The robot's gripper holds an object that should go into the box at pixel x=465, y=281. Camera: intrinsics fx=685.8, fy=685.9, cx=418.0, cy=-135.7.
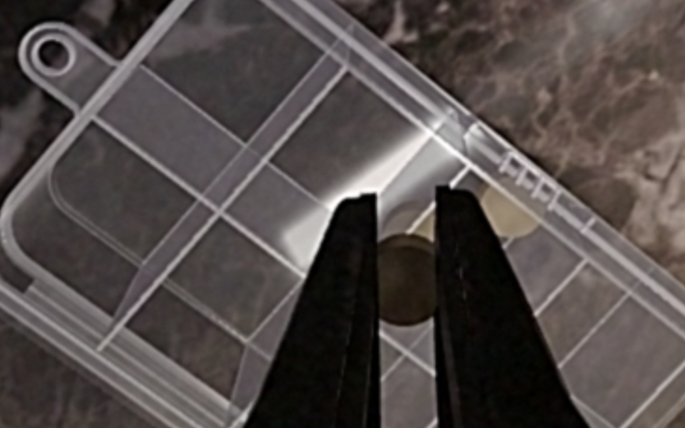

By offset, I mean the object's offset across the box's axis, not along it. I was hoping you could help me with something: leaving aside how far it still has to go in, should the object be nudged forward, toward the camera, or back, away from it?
back
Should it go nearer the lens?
No
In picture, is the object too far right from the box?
No
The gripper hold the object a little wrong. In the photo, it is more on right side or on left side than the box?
Left side
